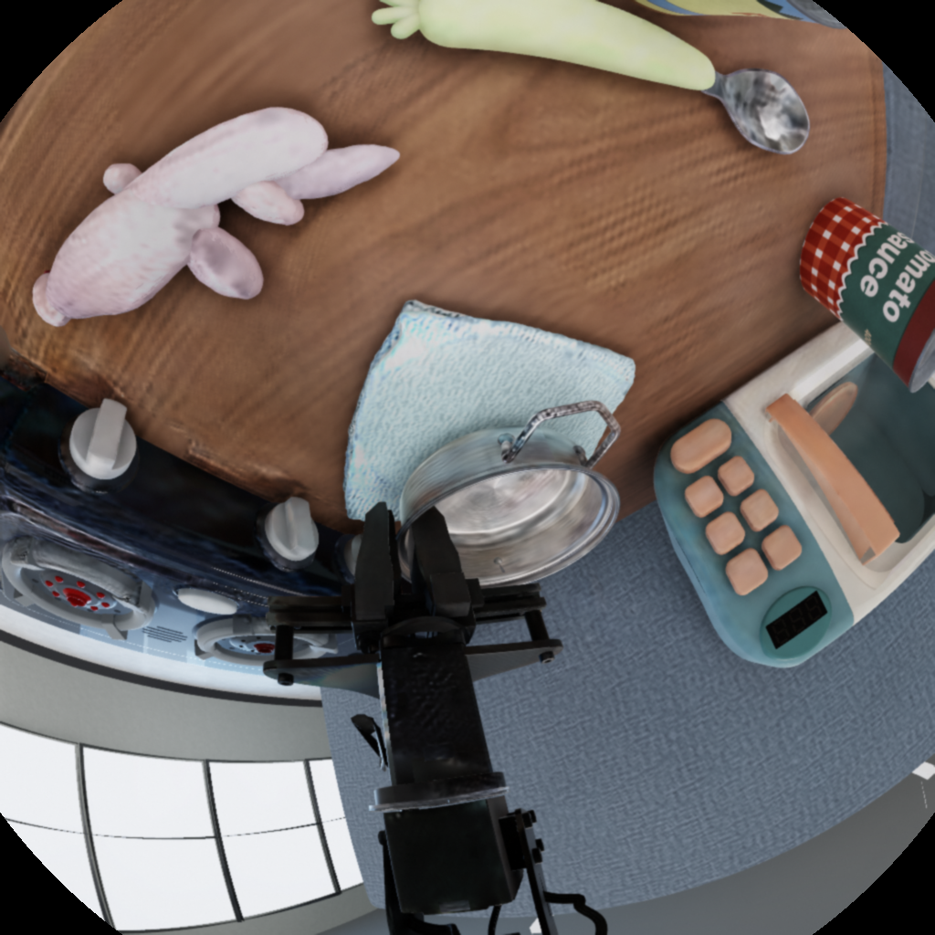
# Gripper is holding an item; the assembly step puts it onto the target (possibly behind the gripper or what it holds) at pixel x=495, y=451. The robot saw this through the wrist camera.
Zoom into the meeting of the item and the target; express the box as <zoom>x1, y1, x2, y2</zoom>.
<zoom>210, 130, 710, 630</zoom>
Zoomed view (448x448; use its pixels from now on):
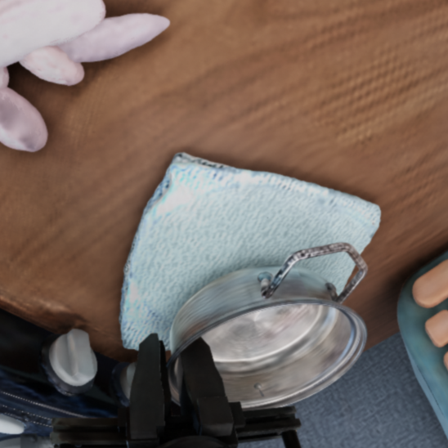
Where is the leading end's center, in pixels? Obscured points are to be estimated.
(253, 320)
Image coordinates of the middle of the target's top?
(255, 287)
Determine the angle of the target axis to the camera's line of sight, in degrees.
52 degrees
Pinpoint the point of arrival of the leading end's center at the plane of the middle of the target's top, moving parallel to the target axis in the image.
(249, 309)
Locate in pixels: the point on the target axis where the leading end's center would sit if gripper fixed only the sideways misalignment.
(259, 298)
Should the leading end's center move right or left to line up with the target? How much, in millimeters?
right, 6.7 mm
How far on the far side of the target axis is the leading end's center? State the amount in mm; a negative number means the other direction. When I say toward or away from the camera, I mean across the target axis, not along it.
16.1
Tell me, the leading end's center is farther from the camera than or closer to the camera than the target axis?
farther
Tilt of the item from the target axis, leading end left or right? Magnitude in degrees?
right, 3 degrees
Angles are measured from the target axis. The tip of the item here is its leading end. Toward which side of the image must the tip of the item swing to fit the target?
Left
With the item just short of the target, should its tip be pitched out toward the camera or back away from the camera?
Out toward the camera
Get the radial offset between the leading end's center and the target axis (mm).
17.5 mm
